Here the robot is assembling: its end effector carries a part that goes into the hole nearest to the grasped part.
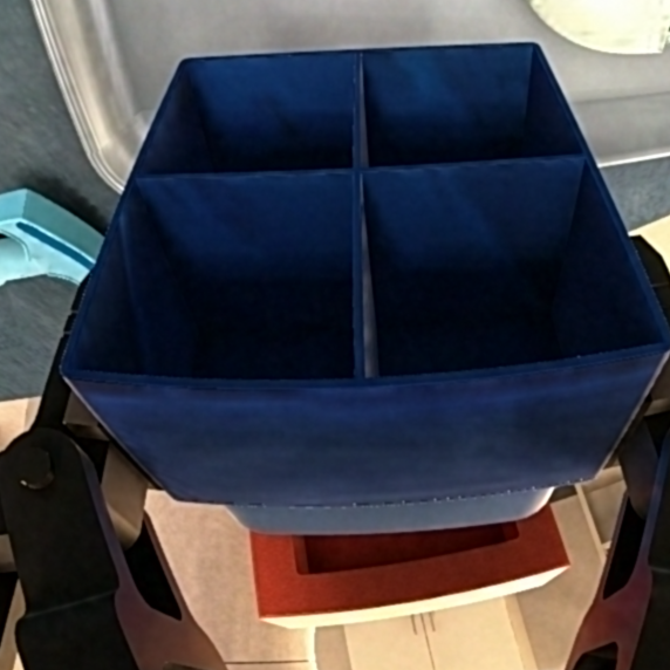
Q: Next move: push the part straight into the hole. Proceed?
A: Not yet. Swing the part's back end 4° closer to the camera, pivoting on its leading end. Twist it 6° counterclockwise, as seen from its back end. Move the part 8.6 mm farther from the camera. Then push it straight in.

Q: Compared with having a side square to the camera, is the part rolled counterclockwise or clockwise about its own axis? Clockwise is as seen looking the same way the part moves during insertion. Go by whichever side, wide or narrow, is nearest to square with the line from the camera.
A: clockwise

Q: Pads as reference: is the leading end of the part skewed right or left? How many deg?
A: 0°
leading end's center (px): (381, 392)
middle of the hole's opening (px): (389, 463)
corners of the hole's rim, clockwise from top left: (276, 386), (467, 359), (520, 537), (297, 575)
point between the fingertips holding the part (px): (368, 264)
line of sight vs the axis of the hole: 18°
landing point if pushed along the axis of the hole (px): (394, 488)
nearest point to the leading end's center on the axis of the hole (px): (375, 355)
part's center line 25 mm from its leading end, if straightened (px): (374, 330)
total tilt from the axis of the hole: 4°
